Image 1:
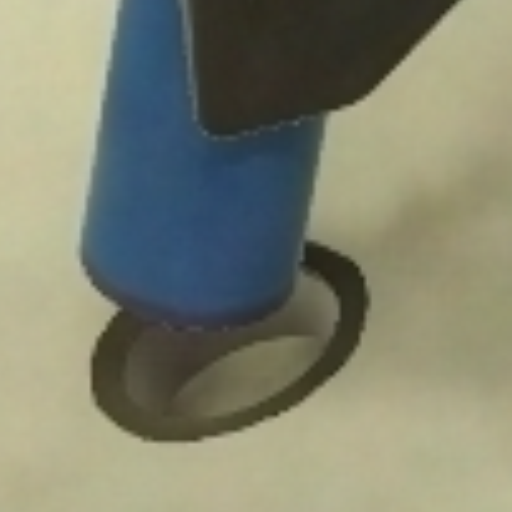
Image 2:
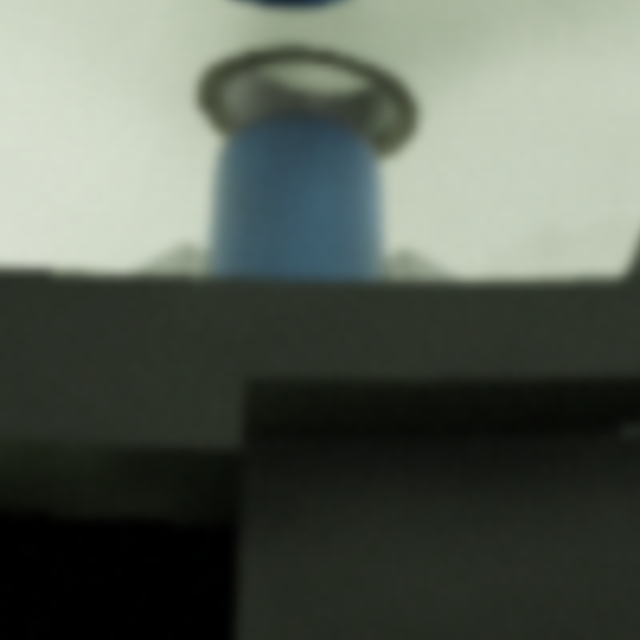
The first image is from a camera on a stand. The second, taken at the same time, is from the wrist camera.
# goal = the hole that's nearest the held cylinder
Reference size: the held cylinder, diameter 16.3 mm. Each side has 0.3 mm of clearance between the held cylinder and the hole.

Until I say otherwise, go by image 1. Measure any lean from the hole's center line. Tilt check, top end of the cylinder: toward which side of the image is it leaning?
Right
